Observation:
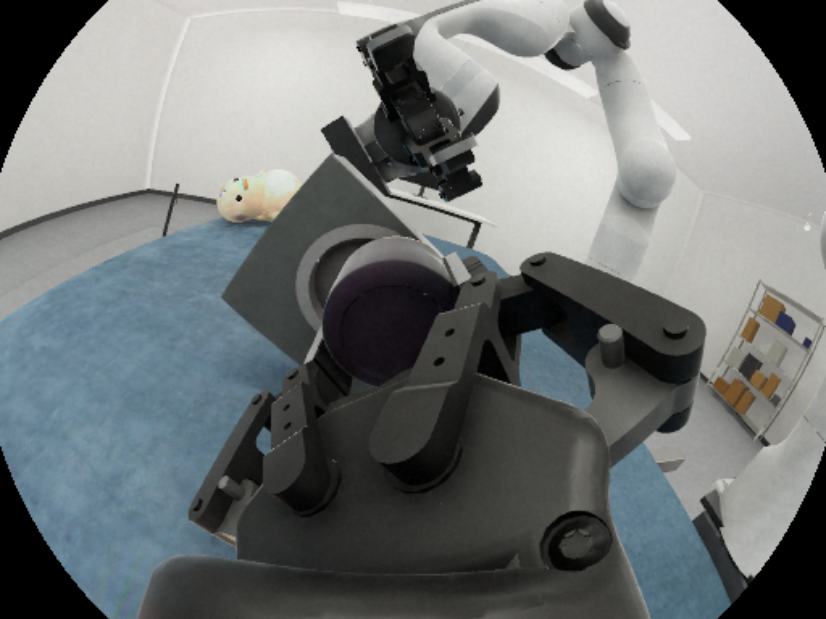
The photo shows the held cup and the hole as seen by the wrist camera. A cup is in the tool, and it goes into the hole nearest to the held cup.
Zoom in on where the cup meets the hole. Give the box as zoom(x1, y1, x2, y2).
zoom(250, 150, 570, 470)
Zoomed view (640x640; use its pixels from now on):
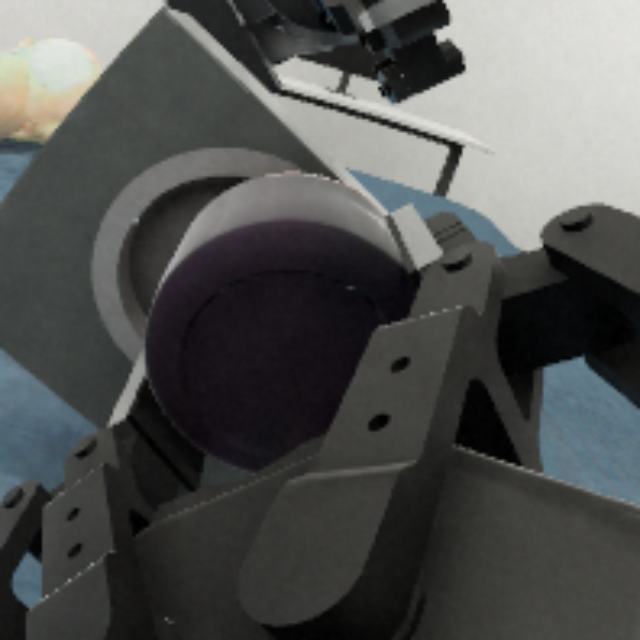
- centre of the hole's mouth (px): [226, 285]
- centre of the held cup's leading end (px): [293, 284]
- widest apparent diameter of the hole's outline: 224 px
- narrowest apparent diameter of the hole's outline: 203 px
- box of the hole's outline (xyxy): [117, 175, 340, 381]
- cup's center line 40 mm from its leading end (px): [290, 365]
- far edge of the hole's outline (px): [211, 381]
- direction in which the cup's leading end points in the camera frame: [-0.03, -0.43, 0.90]
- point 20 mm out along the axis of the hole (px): [216, 317]
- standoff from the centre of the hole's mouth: 9.4 mm
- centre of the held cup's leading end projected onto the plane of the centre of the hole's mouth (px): [294, 271]
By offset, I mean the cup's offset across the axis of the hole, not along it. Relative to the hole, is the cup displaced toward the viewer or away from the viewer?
Toward the viewer
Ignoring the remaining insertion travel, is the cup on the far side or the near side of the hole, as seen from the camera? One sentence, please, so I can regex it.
It is on the near side.
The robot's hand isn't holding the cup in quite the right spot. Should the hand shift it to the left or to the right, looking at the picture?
It should shift it to the left.
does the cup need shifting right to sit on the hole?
no
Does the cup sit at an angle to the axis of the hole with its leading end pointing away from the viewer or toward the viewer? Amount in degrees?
0 degrees
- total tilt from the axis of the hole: 0 degrees
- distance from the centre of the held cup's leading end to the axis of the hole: 18.6 mm
